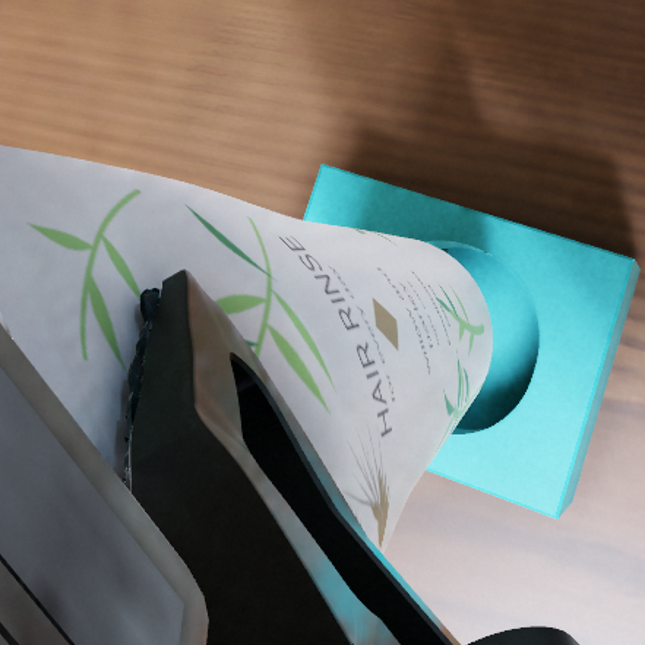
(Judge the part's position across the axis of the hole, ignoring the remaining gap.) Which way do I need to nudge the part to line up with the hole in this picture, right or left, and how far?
Right, 6.9 mm
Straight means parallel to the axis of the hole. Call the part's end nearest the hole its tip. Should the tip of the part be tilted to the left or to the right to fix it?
The tip should be tilted to the right.
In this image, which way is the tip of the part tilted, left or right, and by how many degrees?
Left, 3 degrees
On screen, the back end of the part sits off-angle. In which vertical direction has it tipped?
Down
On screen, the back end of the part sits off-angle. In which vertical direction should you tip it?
Up
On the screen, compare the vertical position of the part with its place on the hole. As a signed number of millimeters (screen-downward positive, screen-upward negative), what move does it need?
-0.7 mm
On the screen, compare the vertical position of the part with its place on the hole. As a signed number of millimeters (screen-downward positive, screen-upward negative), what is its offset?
+0.7 mm
